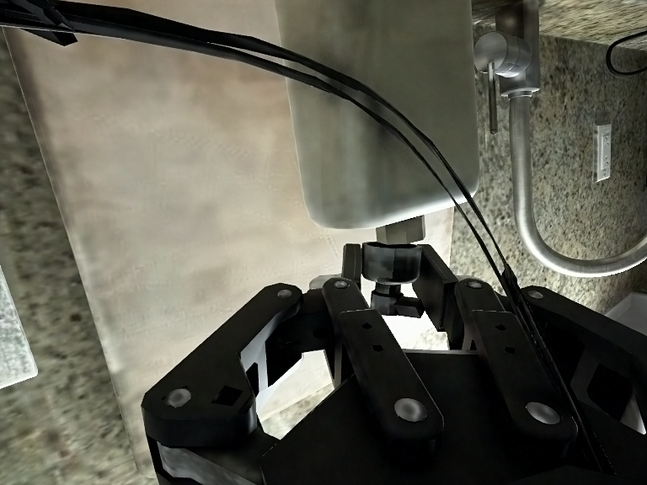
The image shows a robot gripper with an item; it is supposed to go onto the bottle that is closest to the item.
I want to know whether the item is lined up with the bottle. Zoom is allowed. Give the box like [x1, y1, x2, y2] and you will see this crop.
[330, 230, 470, 370]
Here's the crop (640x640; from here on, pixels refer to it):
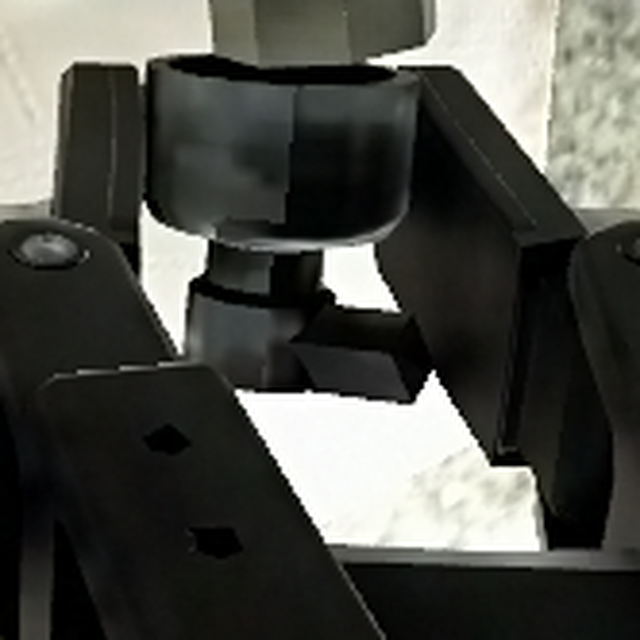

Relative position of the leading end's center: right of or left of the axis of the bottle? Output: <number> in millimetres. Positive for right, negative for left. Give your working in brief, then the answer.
Leading end at (280, 63), bottle at (325, 40)
Gap along the axis ≈ 3.6 mm
Pushed straight on, it lands at (277, 26)
Its miss has a component of 46.7 px left
Scale that way ≈ 11.14 px/mm
Offset = 46.7 / 11.14 = 4.2 mm
Final answer: -4.2

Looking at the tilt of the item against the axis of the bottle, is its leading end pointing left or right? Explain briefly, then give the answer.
Leading end at (280, 63)
30 mm back along its center line: (255, 368)
If it were straight, that would be at (308, 359)
The difference has a component of 53.7 px left
At about 10.39 px/mm, that's 53.7 / 10.39 = 5.2 mm
Its rear end leans asin(5.2 / 30) = 10° that way, so its leading end points right
Final answer: Right

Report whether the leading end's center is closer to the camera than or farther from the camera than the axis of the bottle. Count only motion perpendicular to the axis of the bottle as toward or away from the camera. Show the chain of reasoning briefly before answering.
Leading end at (280, 63), bottle at (325, 40)
Gap along the axis ≈ 3.6 mm
Pushed straight on, it lands at (277, 26)
Its miss has a component of 18.1 px farther from the camera
Scale that way ≈ 2.36 px/mm
Offset = 18.1 / 2.36 = 7.7 mm
Final answer: Farther

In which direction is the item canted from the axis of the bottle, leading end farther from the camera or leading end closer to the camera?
Farther
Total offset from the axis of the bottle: 8.8 mm
